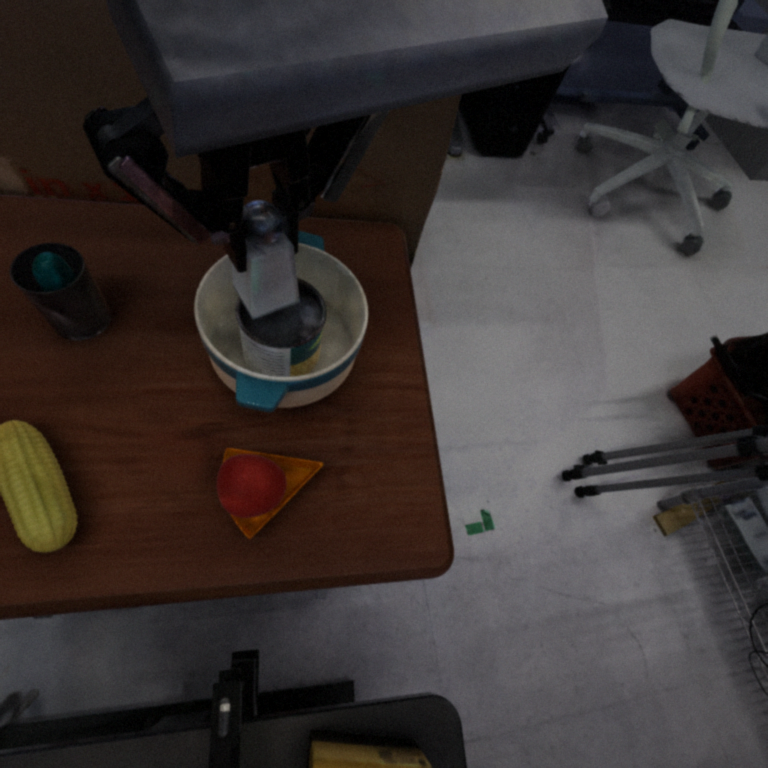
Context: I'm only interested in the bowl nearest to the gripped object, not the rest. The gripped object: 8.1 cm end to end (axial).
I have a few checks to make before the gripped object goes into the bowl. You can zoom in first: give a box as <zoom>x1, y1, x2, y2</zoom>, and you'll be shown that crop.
<zoom>80, 70, 490, 480</zoom>
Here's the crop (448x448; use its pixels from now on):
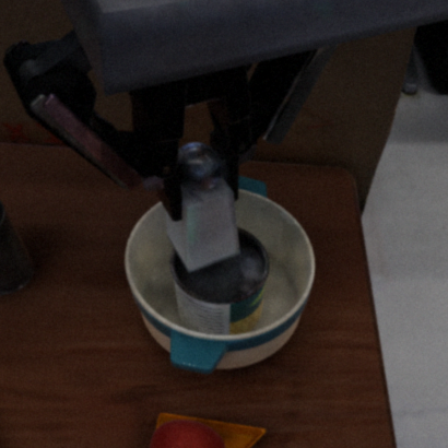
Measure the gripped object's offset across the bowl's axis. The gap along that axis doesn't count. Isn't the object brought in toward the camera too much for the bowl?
No
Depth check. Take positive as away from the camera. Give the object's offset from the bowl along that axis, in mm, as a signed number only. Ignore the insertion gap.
+4
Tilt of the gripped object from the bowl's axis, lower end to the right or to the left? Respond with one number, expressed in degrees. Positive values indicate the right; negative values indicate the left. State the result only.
1
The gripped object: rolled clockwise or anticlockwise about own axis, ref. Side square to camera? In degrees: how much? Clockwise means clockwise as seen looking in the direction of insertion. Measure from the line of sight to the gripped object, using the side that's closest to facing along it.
anticlockwise, 22 deg
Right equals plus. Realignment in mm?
12 mm
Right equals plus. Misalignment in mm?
-12 mm
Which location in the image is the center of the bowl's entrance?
[223, 256]
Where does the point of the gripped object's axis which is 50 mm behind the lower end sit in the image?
[199, 190]
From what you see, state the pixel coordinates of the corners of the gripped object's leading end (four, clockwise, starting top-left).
[166, 236], [218, 218], [240, 254], [188, 274]
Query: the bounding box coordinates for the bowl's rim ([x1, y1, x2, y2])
[129, 189, 311, 334]
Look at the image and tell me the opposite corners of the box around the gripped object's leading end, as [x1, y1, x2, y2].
[166, 218, 240, 274]
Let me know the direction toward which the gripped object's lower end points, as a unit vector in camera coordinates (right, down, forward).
[-0.17, 0.45, 0.87]
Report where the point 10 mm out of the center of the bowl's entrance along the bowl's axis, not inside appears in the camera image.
[223, 247]
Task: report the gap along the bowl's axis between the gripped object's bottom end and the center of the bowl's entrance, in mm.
7 mm
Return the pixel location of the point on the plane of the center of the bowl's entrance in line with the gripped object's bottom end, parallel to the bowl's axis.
[204, 251]
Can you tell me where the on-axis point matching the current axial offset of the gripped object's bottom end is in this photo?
[223, 250]
